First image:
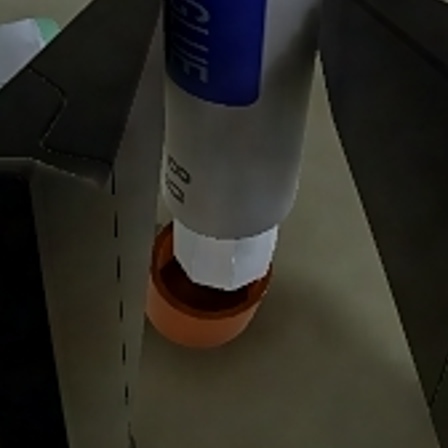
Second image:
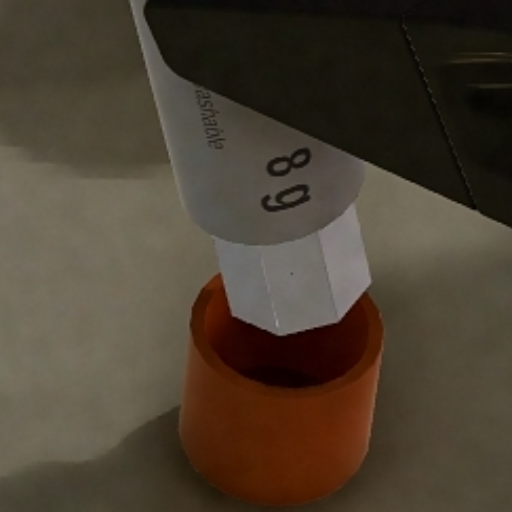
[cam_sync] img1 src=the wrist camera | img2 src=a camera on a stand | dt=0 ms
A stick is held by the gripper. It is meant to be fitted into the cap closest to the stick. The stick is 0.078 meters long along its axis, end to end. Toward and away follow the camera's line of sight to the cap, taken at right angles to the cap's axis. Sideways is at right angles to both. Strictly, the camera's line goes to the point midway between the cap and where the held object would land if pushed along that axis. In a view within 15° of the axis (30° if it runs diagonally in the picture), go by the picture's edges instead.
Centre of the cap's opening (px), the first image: (211, 263)
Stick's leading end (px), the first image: (224, 249)
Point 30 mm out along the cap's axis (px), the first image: (236, 187)
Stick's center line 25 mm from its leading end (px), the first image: (232, 151)
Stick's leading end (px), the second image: (296, 277)
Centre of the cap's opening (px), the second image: (287, 326)
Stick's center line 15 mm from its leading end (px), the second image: (274, 185)
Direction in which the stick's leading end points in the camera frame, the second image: [0.16, 0.70, 0.69]
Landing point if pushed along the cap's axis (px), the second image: (291, 317)
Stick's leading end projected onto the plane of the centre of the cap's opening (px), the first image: (219, 263)

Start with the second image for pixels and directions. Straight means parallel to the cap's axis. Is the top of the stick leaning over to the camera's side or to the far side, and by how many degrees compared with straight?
To the camera's side, 2 degrees.

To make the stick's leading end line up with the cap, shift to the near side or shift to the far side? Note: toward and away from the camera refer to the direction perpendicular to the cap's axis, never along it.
Near side

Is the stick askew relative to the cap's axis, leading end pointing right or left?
Right
